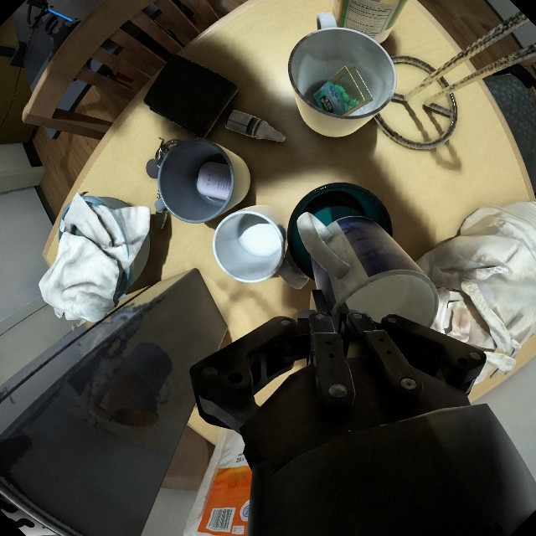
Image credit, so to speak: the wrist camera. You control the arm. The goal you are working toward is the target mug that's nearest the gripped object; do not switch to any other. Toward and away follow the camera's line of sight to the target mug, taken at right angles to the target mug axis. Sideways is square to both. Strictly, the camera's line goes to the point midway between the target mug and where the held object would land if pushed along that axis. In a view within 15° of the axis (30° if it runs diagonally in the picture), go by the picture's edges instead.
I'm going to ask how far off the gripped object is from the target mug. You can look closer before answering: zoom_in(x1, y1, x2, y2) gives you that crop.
zoom_in(220, 130, 440, 350)
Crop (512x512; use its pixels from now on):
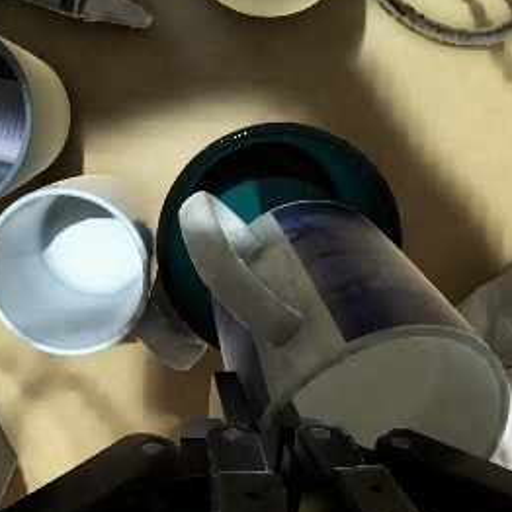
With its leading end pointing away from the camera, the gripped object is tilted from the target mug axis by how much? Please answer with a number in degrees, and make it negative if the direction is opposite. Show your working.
If it were straight, the gripped object would be seen about 19° from end-on
It's seen about 32° from end-on
Its tail end leans 32 - 19 = 13° further from the camera, so its leading end points nearer to the camera
=> -13
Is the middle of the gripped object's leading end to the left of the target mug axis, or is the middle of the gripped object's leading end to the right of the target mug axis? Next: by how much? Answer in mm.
0.4 mm right
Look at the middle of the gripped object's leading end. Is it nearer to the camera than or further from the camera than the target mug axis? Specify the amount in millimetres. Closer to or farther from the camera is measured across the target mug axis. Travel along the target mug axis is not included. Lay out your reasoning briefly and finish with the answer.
Leading end at [305, 290], target mug at [283, 251]
Gap along the axis ≈ 10.2 mm
Pushed straight in, it lands at [301, 282]
Its miss has a component of 36.2 px further from the camera
Scale that way ≈ 2.35 px/mm
Offset = 36.2 / 2.35 = 15.4 mm
=> 15.4 mm further
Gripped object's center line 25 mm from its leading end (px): [322, 322]
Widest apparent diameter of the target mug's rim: 228 px
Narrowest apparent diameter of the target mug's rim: 221 px
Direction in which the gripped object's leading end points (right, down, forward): [0.03, -0.51, 0.86]
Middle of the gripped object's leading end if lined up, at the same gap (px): [286, 257]
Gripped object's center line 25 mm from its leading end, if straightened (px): [315, 310]
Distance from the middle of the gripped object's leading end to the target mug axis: 15.4 mm
